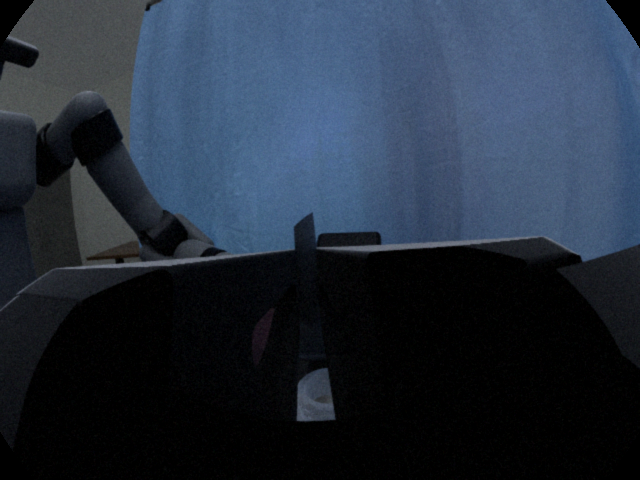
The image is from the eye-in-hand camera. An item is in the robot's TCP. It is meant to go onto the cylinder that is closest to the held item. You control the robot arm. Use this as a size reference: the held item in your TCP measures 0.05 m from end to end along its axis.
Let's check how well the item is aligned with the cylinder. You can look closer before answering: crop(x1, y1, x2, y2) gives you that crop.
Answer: crop(200, 140, 540, 480)
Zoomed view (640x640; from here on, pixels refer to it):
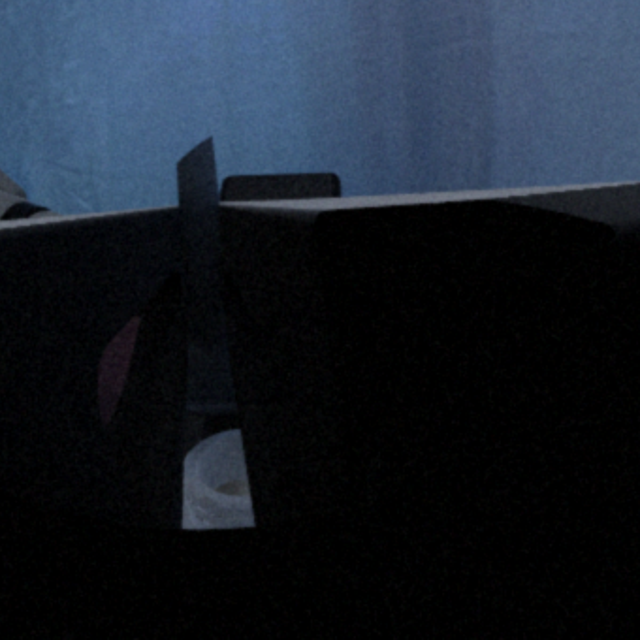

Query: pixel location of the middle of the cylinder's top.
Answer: (242, 463)

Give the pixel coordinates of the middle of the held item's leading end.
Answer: (213, 383)

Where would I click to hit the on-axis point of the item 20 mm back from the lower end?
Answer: (206, 295)

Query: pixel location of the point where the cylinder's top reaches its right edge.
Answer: (302, 456)

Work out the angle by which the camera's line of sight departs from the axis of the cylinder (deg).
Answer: 46

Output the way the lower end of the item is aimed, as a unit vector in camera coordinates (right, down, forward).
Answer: [0.06, 0.98, 0.18]

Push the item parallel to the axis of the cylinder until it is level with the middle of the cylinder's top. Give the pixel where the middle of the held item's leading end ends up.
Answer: (219, 439)

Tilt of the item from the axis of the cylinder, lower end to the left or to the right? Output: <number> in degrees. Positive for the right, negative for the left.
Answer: -1

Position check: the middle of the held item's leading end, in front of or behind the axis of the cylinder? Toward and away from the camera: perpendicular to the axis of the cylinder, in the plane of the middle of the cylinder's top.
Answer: Behind

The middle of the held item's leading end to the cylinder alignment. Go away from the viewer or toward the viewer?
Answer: Toward

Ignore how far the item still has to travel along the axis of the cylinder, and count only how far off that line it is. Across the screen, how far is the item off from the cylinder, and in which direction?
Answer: 4.3 mm to the left

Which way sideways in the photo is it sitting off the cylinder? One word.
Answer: left

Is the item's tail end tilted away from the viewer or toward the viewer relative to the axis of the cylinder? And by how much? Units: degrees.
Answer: 1° away

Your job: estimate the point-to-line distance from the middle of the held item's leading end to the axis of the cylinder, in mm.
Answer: 9.4
